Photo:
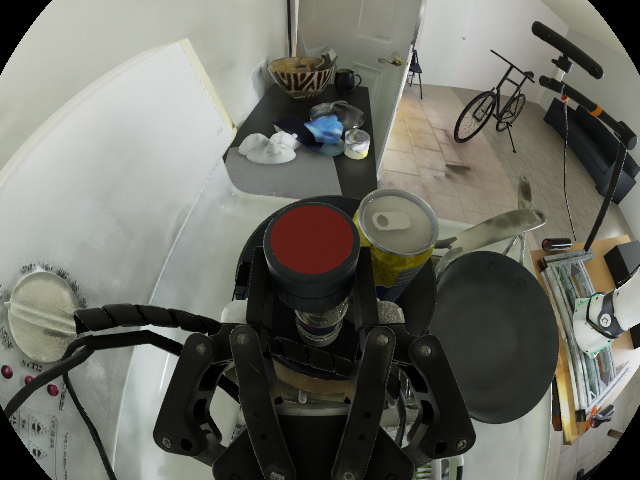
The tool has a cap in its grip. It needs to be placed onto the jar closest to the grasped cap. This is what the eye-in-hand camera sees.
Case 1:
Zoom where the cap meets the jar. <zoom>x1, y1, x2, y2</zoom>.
<zoom>260, 220, 400, 360</zoom>
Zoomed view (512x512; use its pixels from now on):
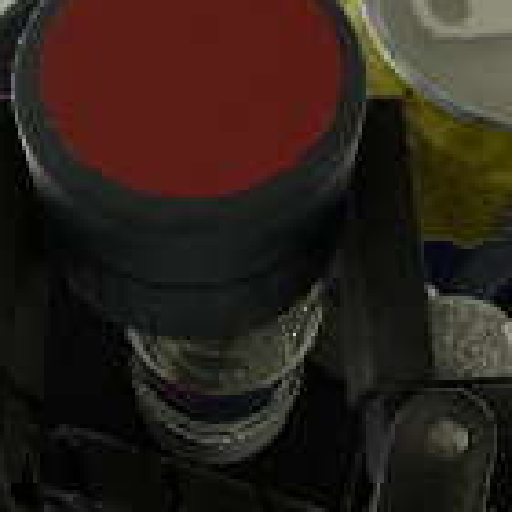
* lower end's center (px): (192, 195)
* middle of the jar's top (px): (223, 270)
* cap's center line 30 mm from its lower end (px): (189, 79)
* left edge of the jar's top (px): (134, 268)
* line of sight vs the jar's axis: 21.3°
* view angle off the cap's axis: 26.4°
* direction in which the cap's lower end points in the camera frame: [-0.01, 0.56, 0.83]
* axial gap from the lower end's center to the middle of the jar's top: 42 mm
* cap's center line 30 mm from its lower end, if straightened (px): (191, 81)
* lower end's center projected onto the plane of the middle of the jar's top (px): (194, 294)
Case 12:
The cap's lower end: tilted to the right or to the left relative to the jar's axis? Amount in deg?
right, 0.3°
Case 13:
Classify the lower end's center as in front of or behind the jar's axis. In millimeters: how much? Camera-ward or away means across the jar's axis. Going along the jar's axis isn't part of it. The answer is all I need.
in front, 5 mm
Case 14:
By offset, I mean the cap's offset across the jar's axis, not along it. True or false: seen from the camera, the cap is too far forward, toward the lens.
True
